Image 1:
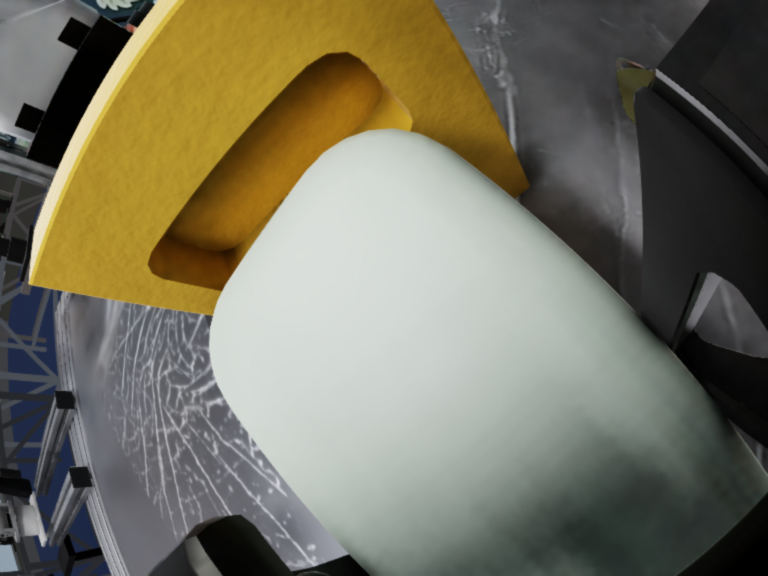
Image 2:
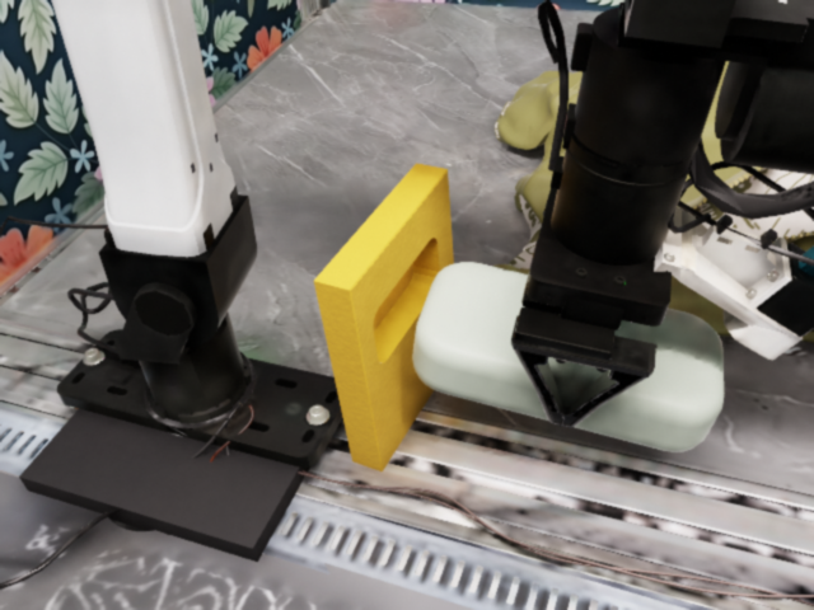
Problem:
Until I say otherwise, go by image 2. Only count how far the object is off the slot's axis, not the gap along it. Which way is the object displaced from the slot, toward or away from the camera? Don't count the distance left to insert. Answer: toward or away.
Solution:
away
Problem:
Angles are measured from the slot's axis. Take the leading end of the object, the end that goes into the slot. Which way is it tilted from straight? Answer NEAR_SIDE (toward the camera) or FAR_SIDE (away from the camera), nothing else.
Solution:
NEAR_SIDE
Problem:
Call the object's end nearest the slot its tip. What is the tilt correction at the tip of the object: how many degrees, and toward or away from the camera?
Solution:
15° away from the camera
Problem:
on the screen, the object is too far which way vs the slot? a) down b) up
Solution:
a
